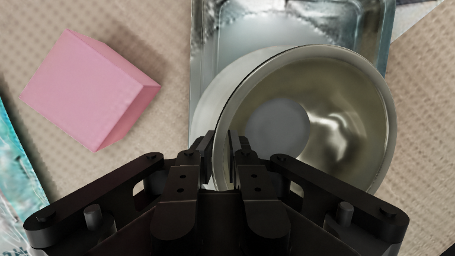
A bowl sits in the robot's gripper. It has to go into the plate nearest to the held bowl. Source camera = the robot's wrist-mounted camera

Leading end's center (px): (277, 133)
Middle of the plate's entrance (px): (282, 141)
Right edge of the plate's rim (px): (368, 141)
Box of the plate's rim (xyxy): [195, 50, 368, 219]
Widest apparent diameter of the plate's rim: 176 px
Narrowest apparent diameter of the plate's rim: 166 px
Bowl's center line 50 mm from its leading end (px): (310, 151)
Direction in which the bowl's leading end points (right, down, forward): [-0.22, -0.23, 0.95]
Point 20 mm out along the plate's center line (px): (288, 146)
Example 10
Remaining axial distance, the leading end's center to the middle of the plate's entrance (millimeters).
Unclear at this size: roughly 9 to 33 mm. A closer look would settle it.
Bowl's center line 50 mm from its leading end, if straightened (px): (296, 147)
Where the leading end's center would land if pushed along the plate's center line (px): (272, 128)
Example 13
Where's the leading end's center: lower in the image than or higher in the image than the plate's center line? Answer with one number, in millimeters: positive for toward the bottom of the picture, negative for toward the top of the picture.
-13.3
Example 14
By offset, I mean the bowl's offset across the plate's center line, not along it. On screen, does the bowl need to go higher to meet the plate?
No
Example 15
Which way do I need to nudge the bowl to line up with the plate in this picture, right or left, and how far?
Right, 10.7 mm
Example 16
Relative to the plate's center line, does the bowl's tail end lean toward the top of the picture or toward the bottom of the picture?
Down
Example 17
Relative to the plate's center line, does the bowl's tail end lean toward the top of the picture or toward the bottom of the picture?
Down
